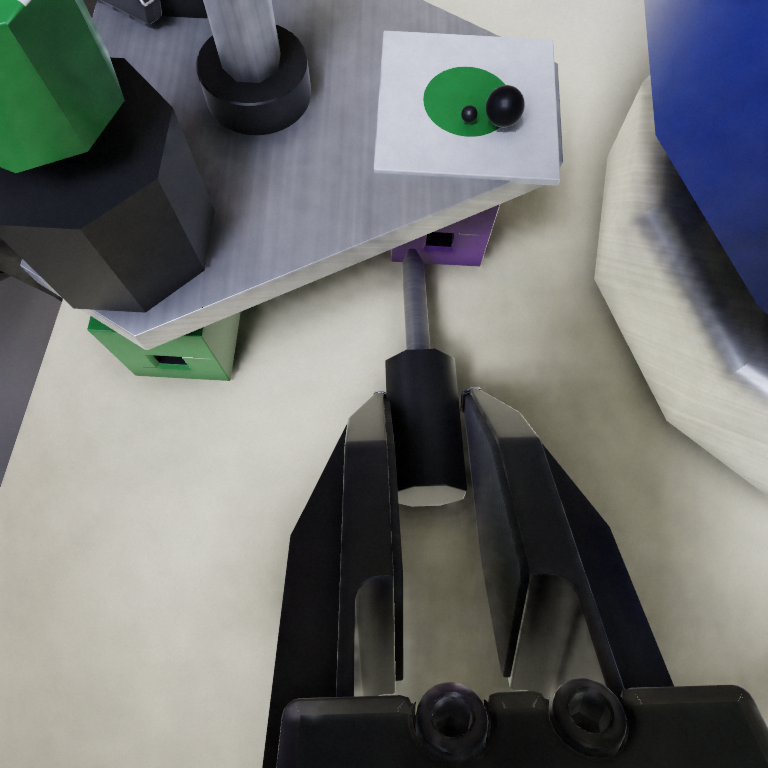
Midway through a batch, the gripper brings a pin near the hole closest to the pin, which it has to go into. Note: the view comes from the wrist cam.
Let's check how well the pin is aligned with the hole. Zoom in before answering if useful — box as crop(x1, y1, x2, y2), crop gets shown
crop(320, 190, 520, 390)
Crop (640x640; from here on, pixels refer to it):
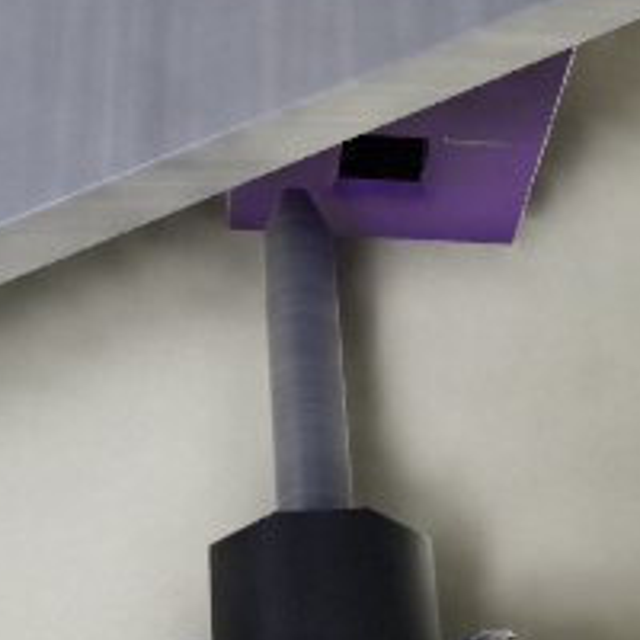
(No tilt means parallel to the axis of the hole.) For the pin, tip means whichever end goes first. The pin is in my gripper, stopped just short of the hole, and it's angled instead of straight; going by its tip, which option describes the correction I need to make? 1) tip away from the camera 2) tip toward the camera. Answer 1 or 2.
2
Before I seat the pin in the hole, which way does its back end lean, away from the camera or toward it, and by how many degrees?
Toward the camera, by 6 degrees.
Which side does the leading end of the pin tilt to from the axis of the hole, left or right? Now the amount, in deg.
left, 6°
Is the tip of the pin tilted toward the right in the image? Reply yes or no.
no
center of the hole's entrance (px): x=383, y=164
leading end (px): x=294, y=193
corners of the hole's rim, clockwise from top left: x=343, y=136, x=430, y=140, x=422, y=190, x=338, y=186
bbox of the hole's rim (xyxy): [338, 136, 430, 190]
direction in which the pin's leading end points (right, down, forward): [-0.03, -0.90, 0.44]
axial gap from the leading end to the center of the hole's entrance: 3.5 mm
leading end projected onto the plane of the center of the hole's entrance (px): x=296, y=150
